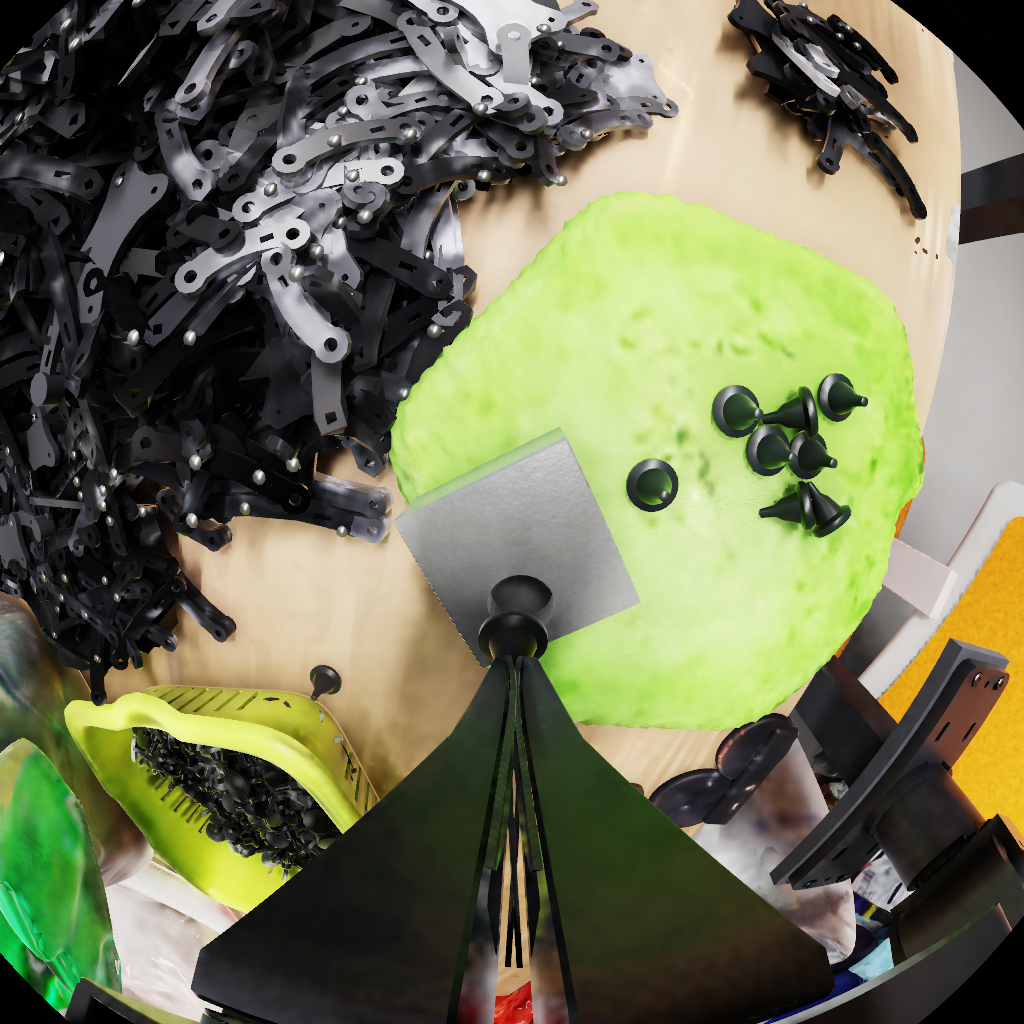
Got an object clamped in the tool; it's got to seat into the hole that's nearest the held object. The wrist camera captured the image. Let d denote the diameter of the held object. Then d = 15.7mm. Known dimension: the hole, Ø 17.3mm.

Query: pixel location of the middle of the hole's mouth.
(521, 605)

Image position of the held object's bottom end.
(513, 634)

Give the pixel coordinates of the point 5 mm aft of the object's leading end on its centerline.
(512, 649)

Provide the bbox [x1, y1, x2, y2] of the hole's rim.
[487, 574, 554, 634]

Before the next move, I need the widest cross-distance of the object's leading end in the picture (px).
69 px

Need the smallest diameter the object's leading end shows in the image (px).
51 px

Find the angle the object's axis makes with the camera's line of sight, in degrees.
40°

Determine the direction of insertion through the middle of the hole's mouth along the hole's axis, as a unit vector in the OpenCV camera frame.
[0.04, -0.28, 0.96]

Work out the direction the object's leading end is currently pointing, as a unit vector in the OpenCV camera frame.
[0.03, -0.43, 0.90]

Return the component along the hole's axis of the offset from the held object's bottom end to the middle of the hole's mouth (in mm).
14.5 mm

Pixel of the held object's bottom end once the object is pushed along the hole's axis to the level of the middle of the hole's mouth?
(515, 605)

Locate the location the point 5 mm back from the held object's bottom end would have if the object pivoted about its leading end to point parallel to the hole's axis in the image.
(512, 646)

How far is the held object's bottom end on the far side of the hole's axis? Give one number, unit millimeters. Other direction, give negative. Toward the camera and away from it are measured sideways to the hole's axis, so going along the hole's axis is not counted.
0.1

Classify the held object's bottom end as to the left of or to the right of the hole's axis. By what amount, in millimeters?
Left, 1.5 mm

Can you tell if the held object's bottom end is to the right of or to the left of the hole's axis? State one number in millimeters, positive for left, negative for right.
1.5

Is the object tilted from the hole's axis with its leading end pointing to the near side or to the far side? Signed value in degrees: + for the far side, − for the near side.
-9
